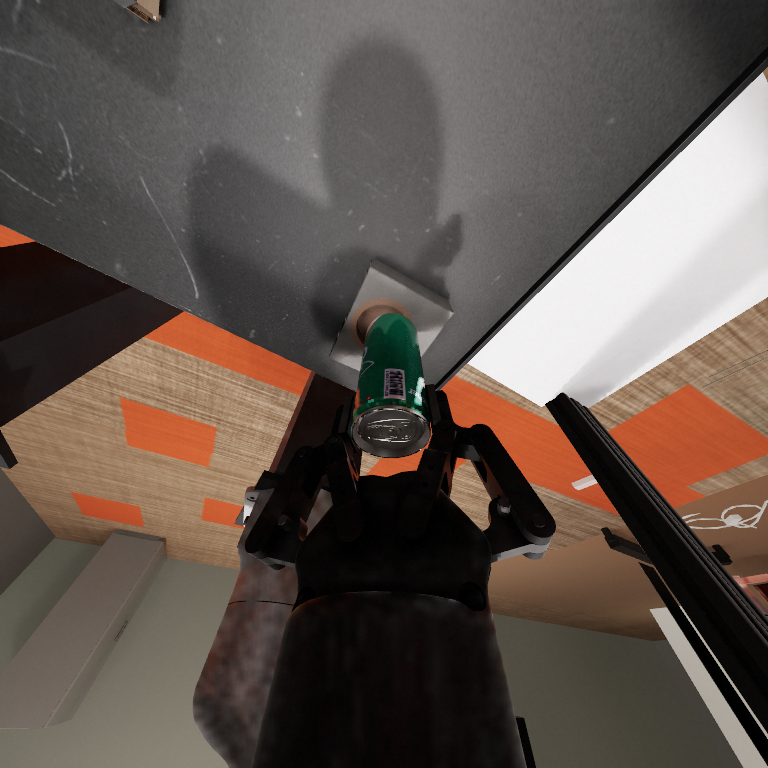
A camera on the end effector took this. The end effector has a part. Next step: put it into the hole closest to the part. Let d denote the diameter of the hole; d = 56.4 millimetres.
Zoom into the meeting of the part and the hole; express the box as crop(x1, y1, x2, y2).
crop(280, 270, 470, 460)
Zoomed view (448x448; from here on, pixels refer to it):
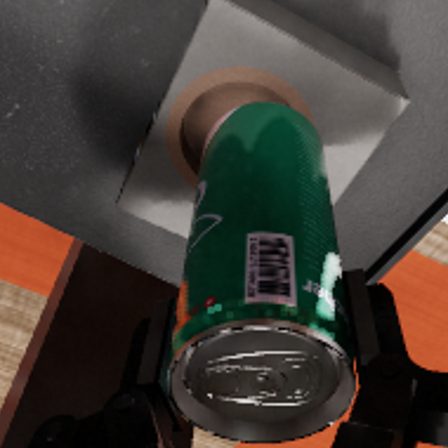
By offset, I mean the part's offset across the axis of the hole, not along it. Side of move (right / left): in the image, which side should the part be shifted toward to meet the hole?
Left
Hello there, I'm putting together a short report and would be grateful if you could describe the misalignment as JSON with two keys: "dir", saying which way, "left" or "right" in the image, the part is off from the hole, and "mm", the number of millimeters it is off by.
{"dir": "right", "mm": 10.6}
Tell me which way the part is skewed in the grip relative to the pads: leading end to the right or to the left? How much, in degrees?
0°
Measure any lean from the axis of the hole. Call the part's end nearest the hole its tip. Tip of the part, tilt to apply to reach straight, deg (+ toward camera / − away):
-2°
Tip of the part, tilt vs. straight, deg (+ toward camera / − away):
2°
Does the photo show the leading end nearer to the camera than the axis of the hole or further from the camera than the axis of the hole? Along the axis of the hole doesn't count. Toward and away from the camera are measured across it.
nearer
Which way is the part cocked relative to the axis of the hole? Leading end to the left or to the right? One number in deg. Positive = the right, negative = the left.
0
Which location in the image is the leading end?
(263, 149)
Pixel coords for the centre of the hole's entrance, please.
(240, 140)
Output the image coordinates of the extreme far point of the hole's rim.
(238, 192)
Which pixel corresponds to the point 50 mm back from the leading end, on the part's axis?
(262, 216)
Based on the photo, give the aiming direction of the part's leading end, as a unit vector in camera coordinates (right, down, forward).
[0.03, -0.65, 0.76]
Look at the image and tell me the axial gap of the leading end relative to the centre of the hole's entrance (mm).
14.8 mm
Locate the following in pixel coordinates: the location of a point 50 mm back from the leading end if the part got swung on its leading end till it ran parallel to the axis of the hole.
(262, 212)
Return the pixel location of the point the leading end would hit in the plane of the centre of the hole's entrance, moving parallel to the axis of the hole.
(263, 134)
